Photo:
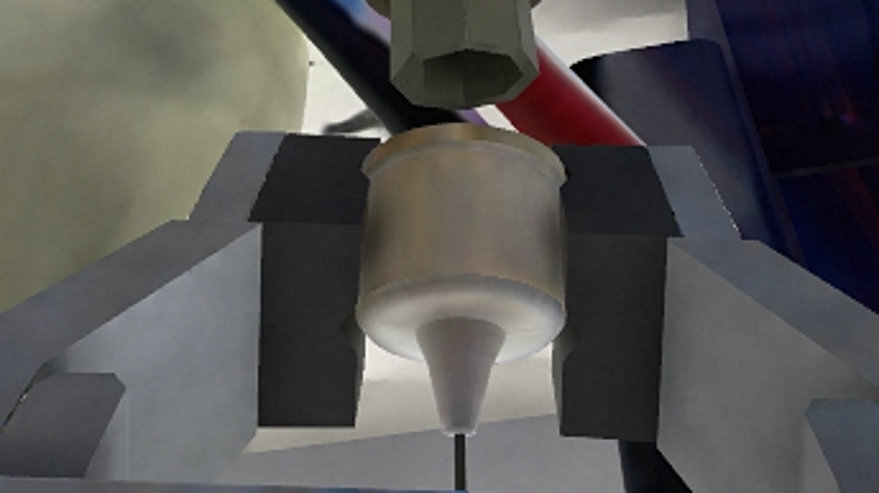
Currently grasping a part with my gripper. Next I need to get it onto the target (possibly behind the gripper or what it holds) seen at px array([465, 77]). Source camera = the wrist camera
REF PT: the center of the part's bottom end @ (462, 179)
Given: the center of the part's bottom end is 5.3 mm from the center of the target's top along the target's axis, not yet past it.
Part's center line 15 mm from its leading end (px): (459, 366)
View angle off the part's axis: 63 degrees
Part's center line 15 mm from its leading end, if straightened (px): (474, 372)

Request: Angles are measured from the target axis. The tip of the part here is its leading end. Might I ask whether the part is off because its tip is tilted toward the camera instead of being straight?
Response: No

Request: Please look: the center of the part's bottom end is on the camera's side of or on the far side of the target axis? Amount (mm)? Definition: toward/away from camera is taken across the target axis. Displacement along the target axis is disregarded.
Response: 9.8 mm to the far side

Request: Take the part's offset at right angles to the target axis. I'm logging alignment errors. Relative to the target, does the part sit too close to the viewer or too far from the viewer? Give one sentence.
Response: It sits too far from the viewer.

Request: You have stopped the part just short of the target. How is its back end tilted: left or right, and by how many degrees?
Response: Left, 4°

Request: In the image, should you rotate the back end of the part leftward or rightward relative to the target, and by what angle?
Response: Rightward, 4°
